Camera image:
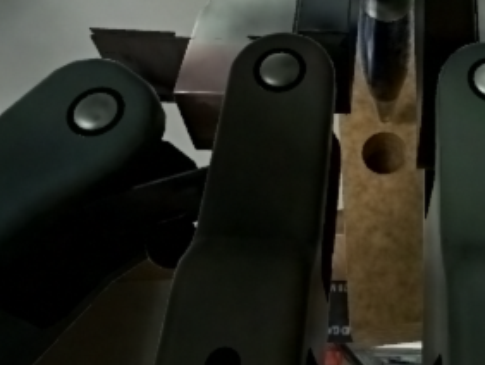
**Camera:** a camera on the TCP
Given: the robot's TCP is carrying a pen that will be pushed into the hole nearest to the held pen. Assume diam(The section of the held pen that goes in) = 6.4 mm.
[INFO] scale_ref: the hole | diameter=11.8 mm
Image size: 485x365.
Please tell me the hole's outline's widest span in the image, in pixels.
46 px
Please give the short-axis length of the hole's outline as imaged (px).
42 px
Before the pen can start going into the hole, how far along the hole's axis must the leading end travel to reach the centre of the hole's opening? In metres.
0.0050 m
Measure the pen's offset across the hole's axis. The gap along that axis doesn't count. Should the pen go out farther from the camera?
No
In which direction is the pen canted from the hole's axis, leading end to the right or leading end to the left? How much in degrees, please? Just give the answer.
left, 1 deg
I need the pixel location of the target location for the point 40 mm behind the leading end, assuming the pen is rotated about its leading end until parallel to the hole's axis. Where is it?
x=382, y=32
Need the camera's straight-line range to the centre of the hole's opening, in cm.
17.4 cm
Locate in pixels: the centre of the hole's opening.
x=384, y=152
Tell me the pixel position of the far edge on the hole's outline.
x=383, y=131
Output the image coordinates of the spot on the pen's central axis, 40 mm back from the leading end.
x=385, y=32
